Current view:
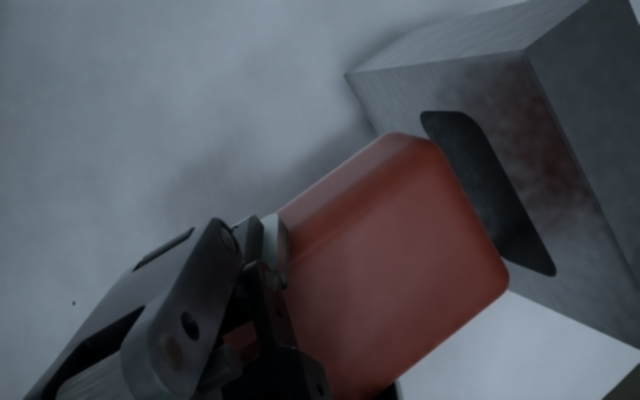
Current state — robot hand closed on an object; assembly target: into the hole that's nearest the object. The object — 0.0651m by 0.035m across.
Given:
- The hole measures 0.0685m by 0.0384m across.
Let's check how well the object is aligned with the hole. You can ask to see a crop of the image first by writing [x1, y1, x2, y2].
[210, 20, 590, 400]
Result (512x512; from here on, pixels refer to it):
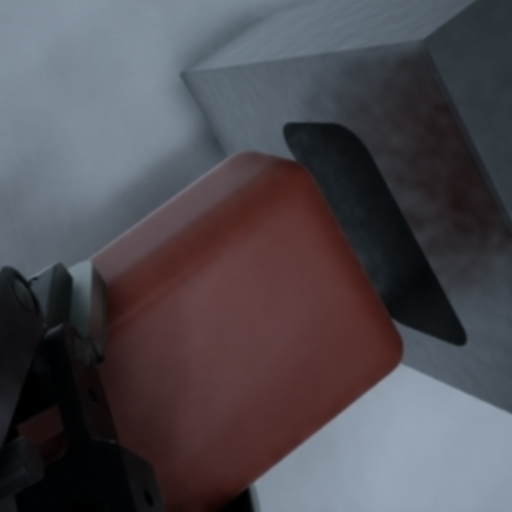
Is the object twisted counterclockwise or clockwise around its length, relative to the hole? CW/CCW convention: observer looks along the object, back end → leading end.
clockwise
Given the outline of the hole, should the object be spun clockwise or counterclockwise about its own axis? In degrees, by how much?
3° counterclockwise
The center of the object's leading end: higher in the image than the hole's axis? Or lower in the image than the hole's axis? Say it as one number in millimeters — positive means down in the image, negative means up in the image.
-3.6
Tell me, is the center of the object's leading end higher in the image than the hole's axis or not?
yes
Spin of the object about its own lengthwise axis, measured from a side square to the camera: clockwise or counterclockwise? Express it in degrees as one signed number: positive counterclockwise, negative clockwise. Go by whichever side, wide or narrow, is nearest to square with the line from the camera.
-29
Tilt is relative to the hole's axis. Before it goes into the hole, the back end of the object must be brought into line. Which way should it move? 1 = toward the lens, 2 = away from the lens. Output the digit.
1
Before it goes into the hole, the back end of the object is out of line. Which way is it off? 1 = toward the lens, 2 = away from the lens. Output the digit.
2
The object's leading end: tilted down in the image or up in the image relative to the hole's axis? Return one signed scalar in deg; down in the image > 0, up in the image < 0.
1
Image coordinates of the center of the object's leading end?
(333, 245)
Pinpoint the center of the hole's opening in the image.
(372, 233)
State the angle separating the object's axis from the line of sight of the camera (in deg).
72
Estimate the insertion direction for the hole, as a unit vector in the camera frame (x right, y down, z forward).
[0.79, -0.59, 0.18]
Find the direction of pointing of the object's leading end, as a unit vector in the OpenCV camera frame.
[0.80, -0.59, 0.13]
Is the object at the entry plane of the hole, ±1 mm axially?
no
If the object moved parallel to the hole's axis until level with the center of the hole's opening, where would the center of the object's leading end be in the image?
(362, 222)
